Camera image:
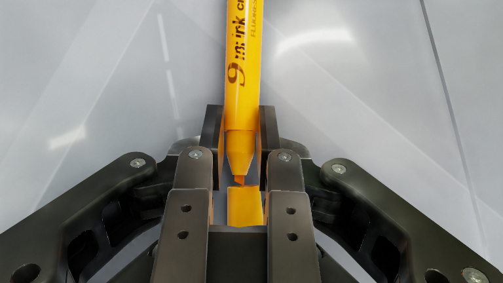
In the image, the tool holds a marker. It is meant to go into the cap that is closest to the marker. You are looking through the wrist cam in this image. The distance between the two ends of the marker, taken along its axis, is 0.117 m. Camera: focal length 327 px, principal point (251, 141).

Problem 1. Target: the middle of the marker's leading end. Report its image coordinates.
(240, 185)
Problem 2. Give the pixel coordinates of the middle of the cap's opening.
(243, 186)
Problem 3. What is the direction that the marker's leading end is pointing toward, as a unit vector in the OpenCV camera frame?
[-0.03, 1.00, -0.05]
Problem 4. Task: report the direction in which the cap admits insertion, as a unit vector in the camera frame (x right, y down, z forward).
[0.06, 1.00, -0.07]
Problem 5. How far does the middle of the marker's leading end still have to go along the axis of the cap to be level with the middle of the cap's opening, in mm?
1 mm
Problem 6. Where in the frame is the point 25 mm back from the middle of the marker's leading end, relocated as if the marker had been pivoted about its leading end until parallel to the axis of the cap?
(237, 133)
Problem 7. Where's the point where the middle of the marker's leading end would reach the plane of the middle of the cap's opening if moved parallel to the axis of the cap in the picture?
(240, 186)
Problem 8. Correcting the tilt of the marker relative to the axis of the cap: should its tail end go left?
Yes
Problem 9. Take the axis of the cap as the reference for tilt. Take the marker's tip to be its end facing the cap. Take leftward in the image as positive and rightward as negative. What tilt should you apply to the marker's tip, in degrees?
-5°
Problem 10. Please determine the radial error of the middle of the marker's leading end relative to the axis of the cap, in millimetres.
3
